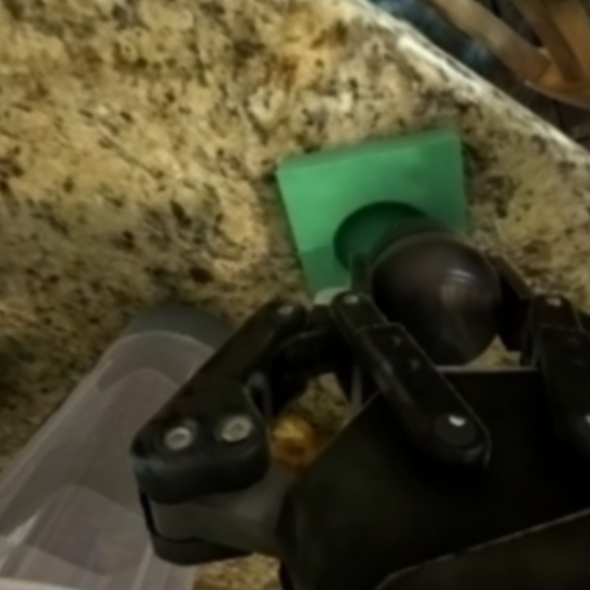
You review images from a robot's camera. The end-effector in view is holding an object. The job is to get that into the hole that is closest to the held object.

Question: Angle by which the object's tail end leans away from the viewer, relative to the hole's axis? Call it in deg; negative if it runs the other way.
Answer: -1

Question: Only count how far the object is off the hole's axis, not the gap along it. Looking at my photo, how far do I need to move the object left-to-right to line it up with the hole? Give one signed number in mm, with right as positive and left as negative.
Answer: -13.7 mm

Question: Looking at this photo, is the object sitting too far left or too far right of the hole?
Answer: It's sitting too far right.

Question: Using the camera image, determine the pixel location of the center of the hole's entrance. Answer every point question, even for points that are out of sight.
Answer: (386, 253)

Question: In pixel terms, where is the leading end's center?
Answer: (420, 267)

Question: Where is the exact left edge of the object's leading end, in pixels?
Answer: (366, 278)

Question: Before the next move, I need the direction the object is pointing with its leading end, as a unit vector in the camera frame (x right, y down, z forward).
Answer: [-0.03, -0.48, 0.88]

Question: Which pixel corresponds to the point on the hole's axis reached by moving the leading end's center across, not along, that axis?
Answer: (389, 276)

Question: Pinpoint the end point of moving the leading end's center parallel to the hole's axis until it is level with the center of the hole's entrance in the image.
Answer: (414, 245)
